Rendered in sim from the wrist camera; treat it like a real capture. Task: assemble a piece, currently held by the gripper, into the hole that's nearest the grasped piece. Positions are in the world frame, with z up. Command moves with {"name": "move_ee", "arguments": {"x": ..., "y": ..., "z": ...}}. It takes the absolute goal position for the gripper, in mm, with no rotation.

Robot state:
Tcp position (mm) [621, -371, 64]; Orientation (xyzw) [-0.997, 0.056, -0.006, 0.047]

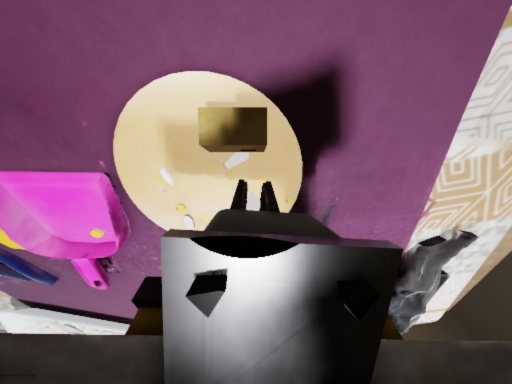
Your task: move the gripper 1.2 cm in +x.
{"name": "move_ee", "arguments": {"x": 633, "y": -371, "z": 64}}
